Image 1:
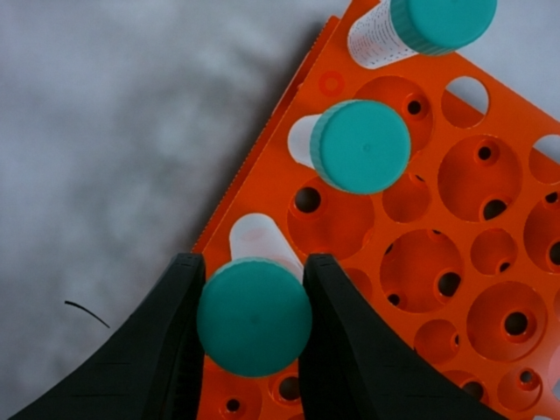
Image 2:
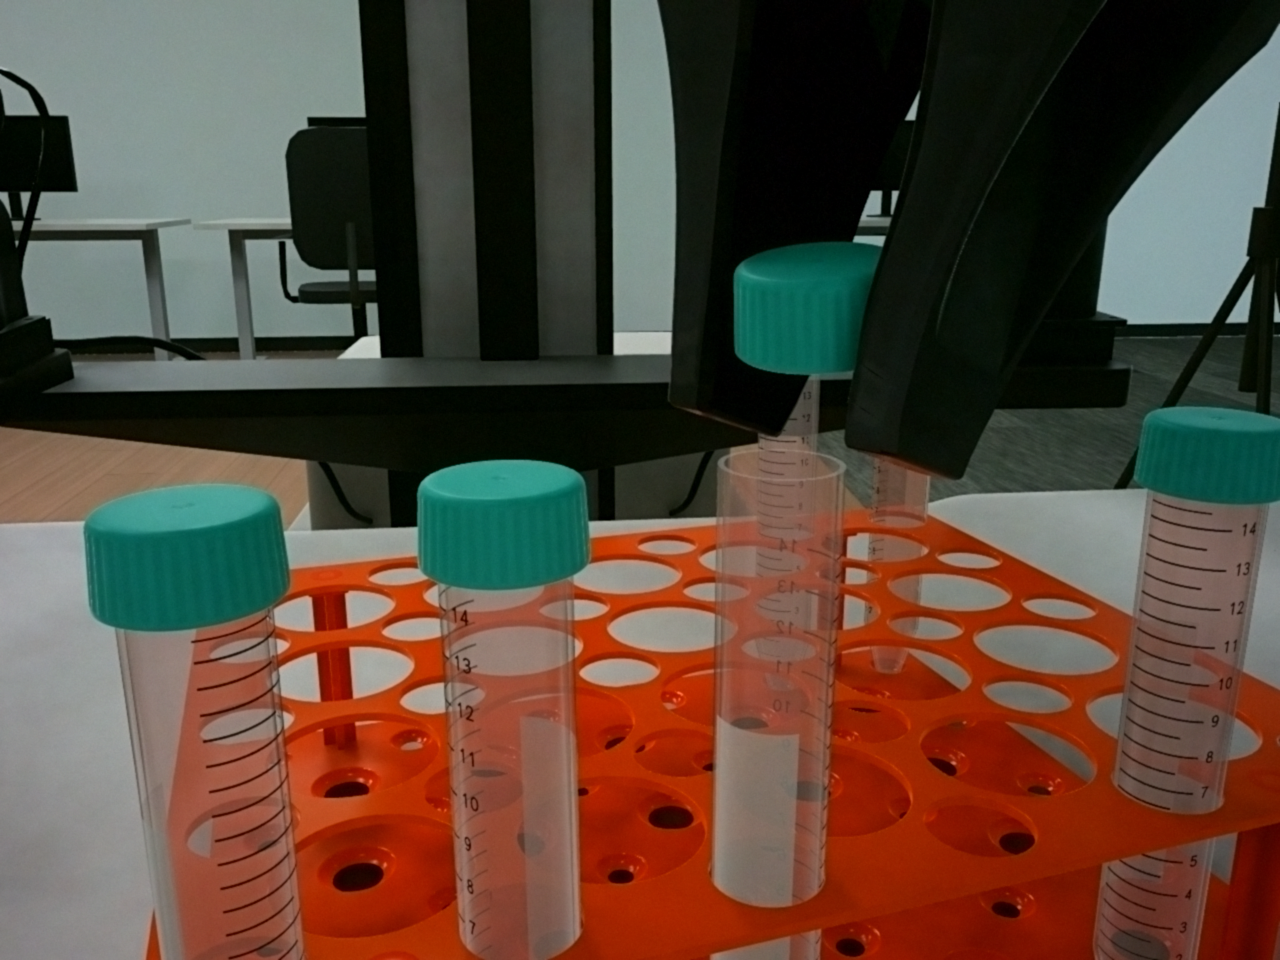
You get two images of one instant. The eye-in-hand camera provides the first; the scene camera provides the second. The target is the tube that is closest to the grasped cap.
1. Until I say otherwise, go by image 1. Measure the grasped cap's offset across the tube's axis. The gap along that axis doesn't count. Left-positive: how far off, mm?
5.3 mm
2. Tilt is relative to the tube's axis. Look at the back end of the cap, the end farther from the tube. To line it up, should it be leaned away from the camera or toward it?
Away
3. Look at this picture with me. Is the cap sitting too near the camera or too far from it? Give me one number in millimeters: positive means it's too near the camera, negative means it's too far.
+2.4 mm
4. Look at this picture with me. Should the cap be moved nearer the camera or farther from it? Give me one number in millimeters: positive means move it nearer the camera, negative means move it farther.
-2.4 mm
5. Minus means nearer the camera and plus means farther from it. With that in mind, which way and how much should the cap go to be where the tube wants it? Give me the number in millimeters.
+2.4 mm
